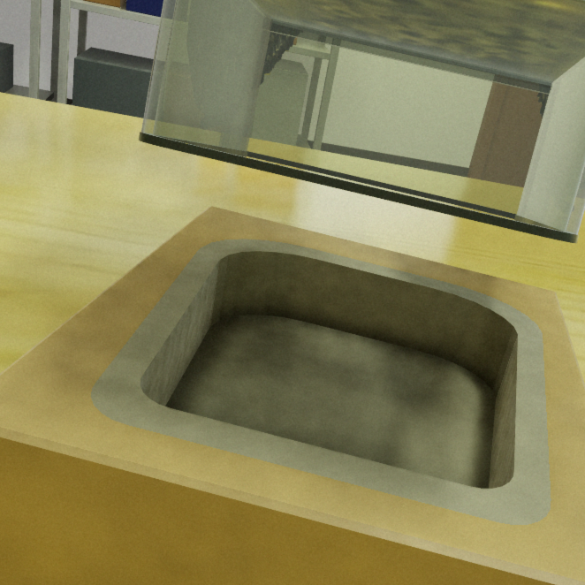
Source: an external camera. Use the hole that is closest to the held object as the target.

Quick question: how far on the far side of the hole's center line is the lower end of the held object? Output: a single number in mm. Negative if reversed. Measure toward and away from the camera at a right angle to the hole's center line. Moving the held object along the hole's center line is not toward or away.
-3.4

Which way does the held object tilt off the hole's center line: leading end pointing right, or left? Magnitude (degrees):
0°

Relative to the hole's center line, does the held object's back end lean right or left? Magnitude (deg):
0°

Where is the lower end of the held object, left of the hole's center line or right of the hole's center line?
left

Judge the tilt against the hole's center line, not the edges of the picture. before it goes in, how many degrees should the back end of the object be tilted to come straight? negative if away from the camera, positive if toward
+13°

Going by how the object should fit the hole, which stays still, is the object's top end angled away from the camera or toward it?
The top end is angled 13 degrees away from the camera.
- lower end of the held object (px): [371, 189]
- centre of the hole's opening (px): [353, 339]
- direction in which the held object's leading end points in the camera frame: [-0.22, 0.96, 0.18]
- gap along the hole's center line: 25.4 mm
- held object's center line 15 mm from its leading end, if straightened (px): [395, 81]
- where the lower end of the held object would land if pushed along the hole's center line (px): [336, 345]
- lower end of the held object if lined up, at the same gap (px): [389, 187]
